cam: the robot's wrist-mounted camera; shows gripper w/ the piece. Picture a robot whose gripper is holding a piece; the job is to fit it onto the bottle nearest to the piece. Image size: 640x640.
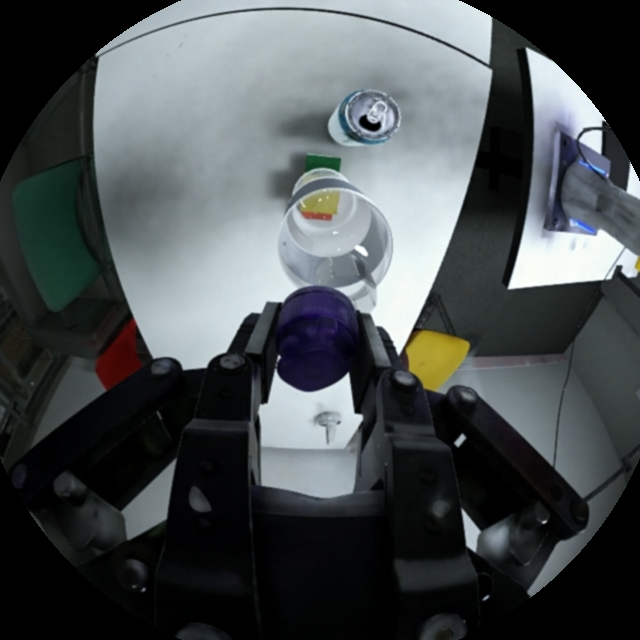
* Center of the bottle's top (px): (347, 300)
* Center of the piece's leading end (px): (317, 318)
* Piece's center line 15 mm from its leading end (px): (316, 344)
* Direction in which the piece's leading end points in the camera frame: [0.03, -0.64, 0.77]
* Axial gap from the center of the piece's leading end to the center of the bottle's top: 5 mm

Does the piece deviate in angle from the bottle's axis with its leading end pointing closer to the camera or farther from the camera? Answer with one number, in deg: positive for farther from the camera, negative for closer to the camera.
1

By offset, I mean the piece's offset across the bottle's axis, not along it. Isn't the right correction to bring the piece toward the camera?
Yes

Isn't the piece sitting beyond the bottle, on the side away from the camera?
Yes

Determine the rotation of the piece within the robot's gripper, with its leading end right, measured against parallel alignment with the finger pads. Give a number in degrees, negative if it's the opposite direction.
0

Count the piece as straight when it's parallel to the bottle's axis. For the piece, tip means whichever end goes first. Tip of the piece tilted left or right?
Right

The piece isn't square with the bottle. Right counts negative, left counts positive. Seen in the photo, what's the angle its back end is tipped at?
4°
